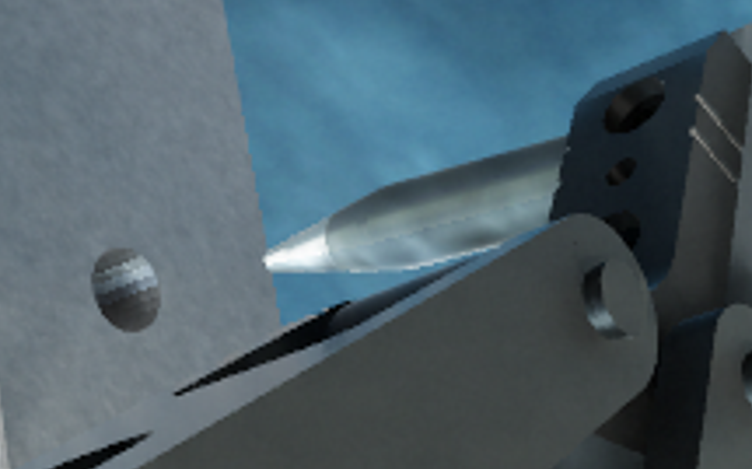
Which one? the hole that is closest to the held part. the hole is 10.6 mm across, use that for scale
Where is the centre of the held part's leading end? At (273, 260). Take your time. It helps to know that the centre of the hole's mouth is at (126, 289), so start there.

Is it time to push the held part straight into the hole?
No. Swing the held part's back end 4° up in the image and 8° away from the camera, pivoting on its leading end. Shift the held part 3.0 mm up in the image and 2.1 mm towards the camera. Then push it straight in.
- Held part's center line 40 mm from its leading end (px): (532, 190)
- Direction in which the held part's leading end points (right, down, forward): [-0.82, 0.25, 0.52]
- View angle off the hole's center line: 46°
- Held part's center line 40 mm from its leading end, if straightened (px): (550, 156)
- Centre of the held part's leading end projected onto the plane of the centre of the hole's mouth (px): (147, 308)
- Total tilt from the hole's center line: 9°
